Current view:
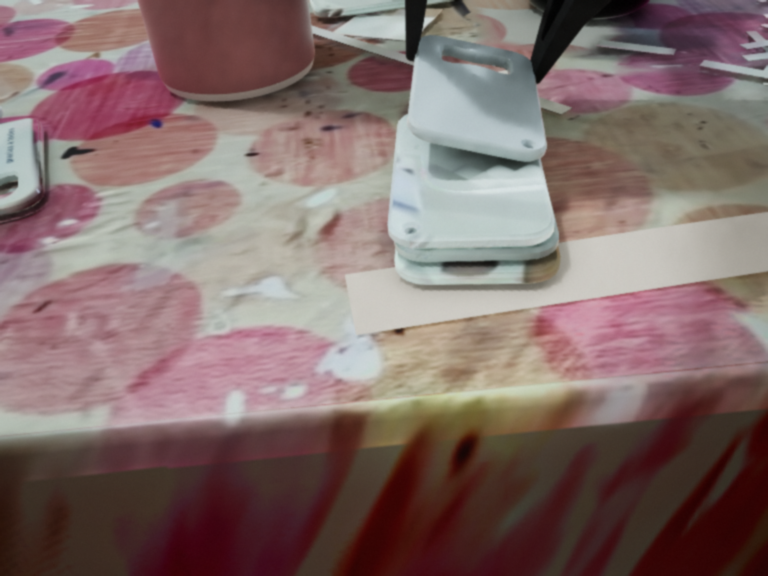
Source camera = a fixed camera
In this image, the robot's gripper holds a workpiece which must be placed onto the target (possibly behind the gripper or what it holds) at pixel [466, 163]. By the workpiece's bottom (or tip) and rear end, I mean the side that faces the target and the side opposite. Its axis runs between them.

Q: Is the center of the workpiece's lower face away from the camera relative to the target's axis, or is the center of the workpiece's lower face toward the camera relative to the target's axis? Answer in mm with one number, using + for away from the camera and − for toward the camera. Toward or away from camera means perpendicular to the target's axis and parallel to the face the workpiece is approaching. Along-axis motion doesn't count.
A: 30
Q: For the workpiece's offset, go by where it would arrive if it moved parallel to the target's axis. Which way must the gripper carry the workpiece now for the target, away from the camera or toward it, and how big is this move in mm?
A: Toward the camera, 30 mm.
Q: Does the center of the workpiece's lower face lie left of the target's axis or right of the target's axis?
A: right
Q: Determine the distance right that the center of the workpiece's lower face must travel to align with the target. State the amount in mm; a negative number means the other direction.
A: -2
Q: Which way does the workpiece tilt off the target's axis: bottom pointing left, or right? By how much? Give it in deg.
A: 14 degrees left
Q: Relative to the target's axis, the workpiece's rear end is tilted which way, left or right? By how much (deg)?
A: 14 degrees right
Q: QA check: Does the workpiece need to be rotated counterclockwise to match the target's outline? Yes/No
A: Yes
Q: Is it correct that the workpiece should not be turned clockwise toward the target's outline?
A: Yes
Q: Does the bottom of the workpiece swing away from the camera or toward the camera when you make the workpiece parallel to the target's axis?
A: toward
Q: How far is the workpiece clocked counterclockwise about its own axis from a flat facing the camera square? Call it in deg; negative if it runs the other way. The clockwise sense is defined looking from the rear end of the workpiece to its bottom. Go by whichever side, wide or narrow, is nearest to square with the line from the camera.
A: 8
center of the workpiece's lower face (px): (474, 97)
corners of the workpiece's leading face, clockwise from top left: (416, 41), (529, 64), (545, 168), (404, 139)
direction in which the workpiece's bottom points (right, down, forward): [-0.18, 0.72, 0.67]
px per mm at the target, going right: 3.1
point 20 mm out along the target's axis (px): (467, 107)
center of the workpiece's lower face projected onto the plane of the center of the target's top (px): (473, 121)
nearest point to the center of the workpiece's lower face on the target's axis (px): (466, 138)
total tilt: 14 degrees
